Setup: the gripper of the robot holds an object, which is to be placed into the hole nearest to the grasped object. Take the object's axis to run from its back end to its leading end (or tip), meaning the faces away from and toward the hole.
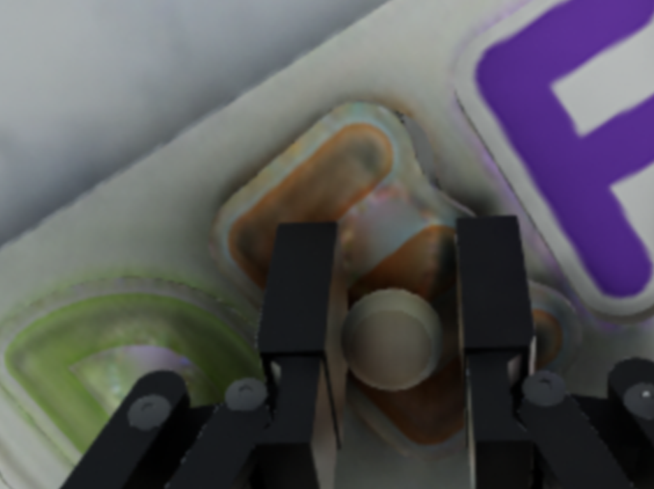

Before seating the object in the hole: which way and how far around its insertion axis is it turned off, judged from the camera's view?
counterclockwise 8°
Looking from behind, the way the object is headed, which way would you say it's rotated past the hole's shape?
Counterclockwise.
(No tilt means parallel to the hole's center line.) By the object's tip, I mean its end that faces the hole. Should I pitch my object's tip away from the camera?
No.
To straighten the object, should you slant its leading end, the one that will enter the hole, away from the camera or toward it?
toward
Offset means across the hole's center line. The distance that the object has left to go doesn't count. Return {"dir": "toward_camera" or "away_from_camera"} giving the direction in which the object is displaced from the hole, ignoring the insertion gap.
{"dir": "toward_camera"}
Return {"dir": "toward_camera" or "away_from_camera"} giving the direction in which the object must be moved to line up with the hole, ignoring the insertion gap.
{"dir": "away_from_camera"}
